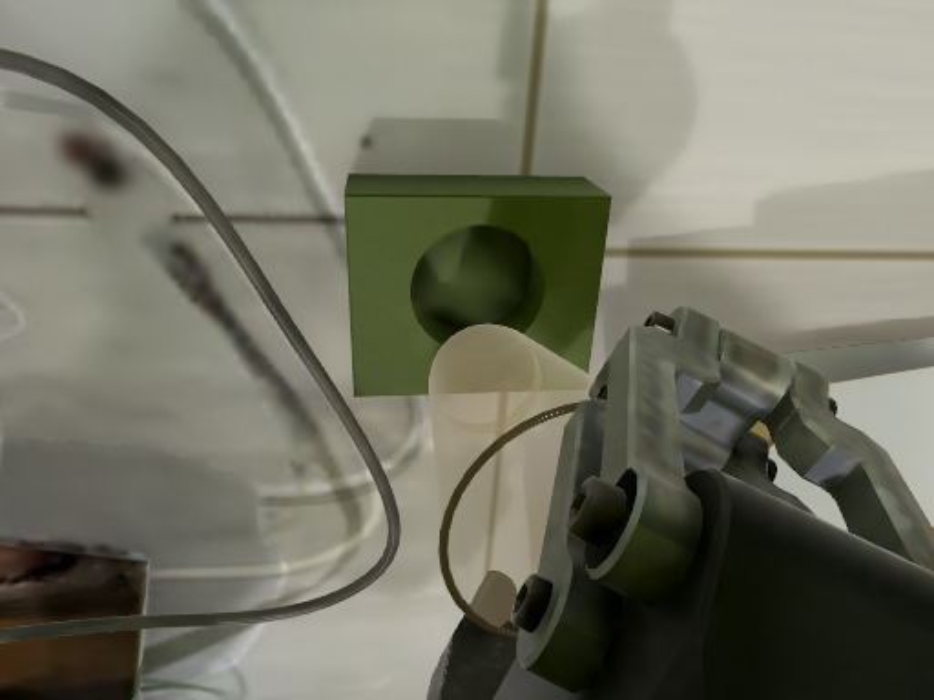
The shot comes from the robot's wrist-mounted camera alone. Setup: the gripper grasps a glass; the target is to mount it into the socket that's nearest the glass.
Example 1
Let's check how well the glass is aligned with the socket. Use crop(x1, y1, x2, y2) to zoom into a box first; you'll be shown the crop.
crop(220, 160, 690, 630)
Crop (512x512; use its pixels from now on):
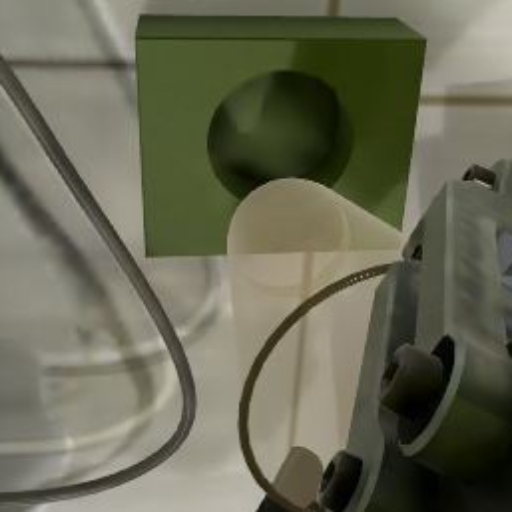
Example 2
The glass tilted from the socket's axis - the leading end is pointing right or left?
left
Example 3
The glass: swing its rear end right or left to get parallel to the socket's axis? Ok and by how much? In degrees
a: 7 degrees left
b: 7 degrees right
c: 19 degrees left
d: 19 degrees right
a
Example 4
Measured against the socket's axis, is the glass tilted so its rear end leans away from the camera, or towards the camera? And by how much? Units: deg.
3 degrees towards
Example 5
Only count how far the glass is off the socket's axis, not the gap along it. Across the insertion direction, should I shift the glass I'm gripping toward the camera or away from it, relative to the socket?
I should shift it toward the camera.
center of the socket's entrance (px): [281, 142]
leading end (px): [286, 233]
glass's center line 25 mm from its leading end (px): [306, 266]
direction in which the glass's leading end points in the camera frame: [-0.22, -0.35, 0.91]
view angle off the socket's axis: 22 degrees
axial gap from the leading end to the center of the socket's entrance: 5 mm
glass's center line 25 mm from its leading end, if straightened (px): [299, 273]
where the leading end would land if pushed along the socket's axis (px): [284, 226]
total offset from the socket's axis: 30 mm
